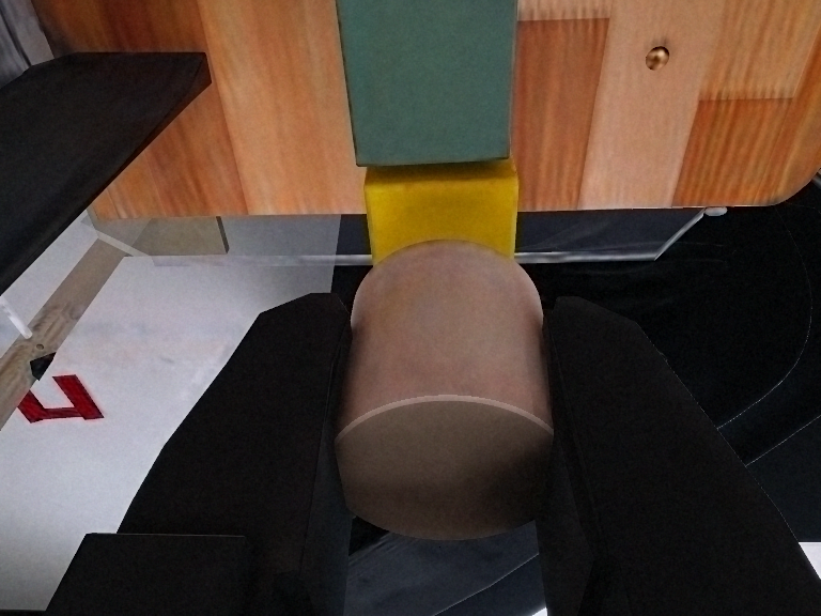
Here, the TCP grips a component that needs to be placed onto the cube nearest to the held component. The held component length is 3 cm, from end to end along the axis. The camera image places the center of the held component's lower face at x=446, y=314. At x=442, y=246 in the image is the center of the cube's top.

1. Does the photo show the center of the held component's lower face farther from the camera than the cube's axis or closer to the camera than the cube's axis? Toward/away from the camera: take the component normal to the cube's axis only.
closer

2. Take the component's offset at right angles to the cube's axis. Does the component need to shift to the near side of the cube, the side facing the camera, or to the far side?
far

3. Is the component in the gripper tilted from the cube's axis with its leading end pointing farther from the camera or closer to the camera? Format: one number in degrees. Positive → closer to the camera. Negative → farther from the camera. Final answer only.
0.2

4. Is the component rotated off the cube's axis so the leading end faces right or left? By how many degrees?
right, 1.2°
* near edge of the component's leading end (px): x=443, y=236
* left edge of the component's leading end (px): x=354, y=316
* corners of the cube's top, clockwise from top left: x=361, y=185, x=520, y=178, x=512, y=298, x=375, y=302
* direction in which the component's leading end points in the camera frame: [0.04, -0.64, 0.77]
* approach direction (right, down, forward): [0.02, -0.64, 0.77]

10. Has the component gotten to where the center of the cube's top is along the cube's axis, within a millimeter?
no
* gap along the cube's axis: 29.3 mm
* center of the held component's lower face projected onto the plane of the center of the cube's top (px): x=442, y=217
